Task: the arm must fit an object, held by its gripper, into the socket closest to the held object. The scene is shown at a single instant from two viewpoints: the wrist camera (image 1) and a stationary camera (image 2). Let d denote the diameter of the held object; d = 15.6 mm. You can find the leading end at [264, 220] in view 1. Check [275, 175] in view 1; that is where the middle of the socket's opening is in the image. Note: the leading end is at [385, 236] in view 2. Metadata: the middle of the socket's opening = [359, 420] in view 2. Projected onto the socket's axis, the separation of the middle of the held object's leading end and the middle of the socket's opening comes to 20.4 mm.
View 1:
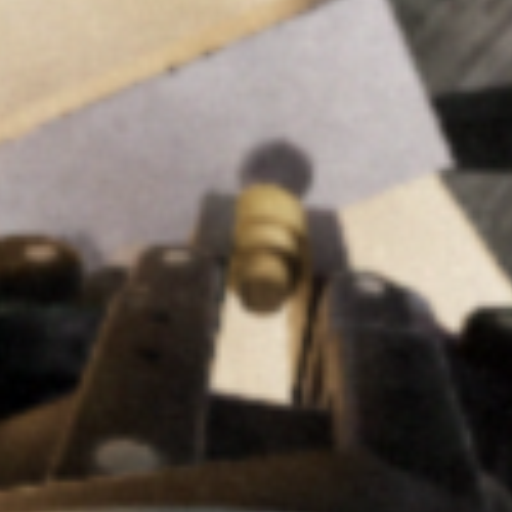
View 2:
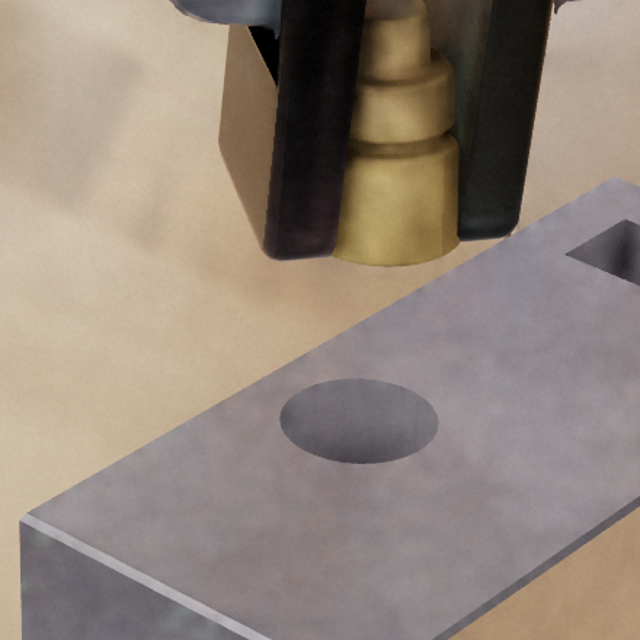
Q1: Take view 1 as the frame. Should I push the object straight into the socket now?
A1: Not yet. Swing the object's tail end 5° toward the viewer, pivoting on its leading end. Shift the object 2.5 mm to the right. Then slide it straight in.
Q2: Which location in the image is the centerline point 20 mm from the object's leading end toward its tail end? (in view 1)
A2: [262, 281]
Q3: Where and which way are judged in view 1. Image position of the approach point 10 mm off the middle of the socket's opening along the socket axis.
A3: [276, 195]
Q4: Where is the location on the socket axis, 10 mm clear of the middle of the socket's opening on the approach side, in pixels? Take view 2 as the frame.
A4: [362, 334]
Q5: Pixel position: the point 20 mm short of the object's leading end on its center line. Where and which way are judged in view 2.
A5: [388, 46]
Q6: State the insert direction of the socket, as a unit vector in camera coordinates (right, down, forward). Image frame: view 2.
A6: [-0.06, 0.88, 0.47]
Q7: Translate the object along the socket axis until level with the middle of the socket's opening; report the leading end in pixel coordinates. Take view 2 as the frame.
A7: [379, 412]
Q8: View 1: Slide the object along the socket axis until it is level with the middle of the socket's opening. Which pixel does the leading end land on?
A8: [263, 177]
